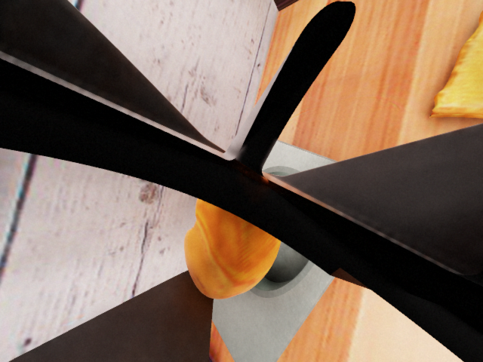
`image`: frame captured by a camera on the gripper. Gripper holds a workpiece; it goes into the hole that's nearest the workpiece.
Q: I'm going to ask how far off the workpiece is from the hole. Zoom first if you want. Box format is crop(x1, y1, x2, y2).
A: crop(160, 130, 370, 340)
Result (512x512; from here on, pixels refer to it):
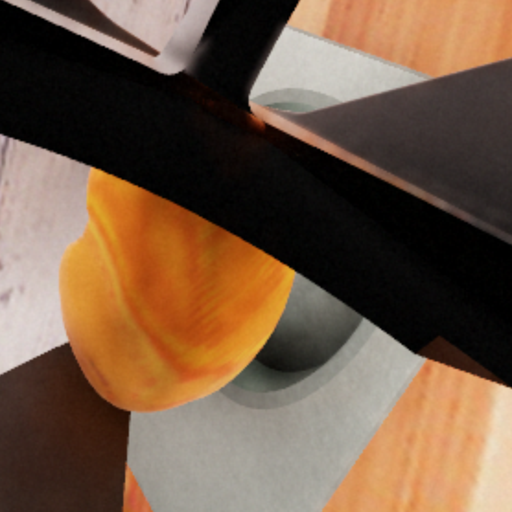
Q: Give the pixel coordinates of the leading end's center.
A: [193, 245]
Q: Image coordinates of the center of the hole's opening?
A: [264, 240]
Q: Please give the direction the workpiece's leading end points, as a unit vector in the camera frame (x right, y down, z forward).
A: [0.61, 0.16, 0.77]
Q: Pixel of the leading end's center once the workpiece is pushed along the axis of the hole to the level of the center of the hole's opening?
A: [232, 242]
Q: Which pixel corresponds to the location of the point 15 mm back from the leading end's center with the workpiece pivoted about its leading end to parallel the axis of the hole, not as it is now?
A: [144, 249]
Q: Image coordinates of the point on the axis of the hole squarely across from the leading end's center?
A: [228, 243]
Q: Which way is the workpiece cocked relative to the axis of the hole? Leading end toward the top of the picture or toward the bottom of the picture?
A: Up
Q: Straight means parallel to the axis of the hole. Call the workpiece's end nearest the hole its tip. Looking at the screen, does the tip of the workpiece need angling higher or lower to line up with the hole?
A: Lower
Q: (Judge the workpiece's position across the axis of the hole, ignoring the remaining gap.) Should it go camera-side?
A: Yes.
